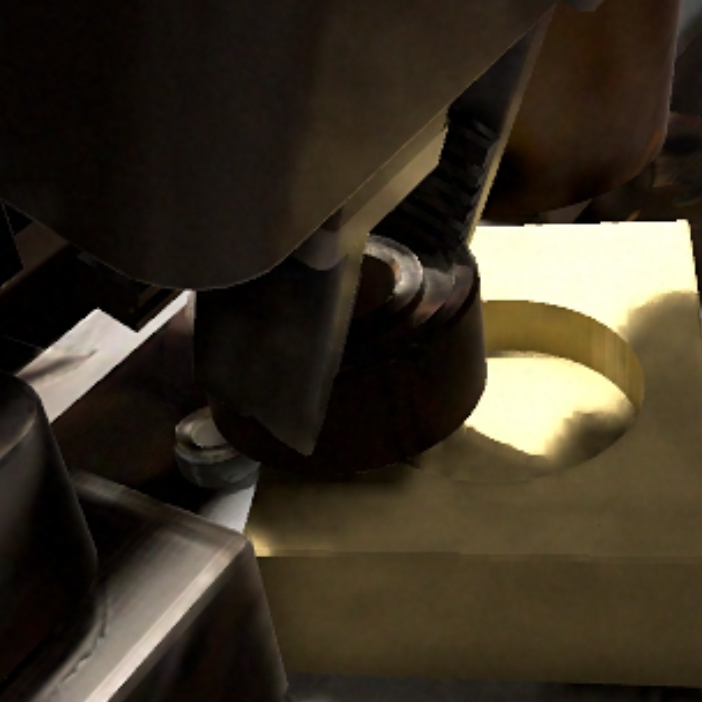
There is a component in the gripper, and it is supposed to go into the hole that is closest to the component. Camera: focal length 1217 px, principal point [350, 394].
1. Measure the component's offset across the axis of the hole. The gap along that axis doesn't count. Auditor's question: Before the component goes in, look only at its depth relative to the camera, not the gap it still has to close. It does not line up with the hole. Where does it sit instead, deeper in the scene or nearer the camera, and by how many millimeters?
Nearer the camera, 8.2 mm
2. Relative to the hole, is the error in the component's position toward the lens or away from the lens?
Toward the lens
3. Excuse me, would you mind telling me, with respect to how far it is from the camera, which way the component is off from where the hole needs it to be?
Too near the camera
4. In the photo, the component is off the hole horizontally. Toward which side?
The left side
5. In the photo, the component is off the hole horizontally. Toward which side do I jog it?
The right side
